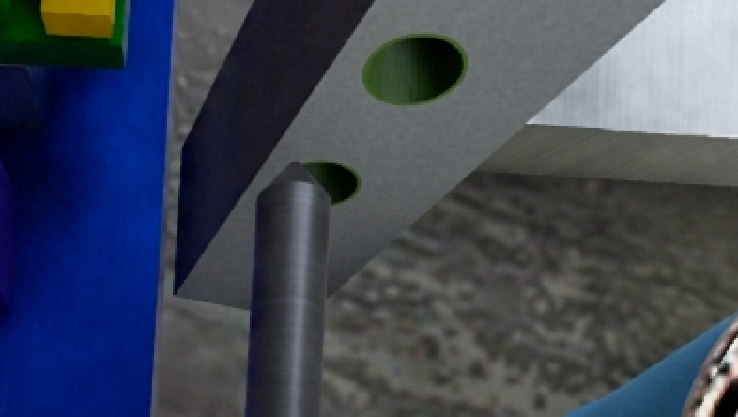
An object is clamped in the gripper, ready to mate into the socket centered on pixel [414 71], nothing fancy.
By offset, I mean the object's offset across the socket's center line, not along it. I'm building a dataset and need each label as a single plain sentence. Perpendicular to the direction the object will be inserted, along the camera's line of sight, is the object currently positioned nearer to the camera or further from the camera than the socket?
It is positioned further from the camera.

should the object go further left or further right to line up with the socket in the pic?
further right

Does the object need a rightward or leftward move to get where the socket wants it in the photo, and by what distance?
Rightward, 18.2 mm
